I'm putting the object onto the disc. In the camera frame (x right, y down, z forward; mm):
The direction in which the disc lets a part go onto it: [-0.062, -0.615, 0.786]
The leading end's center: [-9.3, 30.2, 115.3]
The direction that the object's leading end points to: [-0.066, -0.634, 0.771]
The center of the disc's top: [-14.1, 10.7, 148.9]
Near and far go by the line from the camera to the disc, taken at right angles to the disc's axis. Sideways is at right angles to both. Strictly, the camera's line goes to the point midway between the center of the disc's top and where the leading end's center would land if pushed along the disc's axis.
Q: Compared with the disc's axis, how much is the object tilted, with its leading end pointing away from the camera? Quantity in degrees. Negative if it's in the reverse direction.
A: -1
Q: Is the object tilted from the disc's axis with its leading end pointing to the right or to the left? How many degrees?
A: 0 degrees
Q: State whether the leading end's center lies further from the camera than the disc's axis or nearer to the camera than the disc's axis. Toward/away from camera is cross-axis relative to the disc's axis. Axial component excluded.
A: Nearer
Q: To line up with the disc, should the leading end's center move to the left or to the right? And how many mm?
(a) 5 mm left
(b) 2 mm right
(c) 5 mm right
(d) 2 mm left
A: d
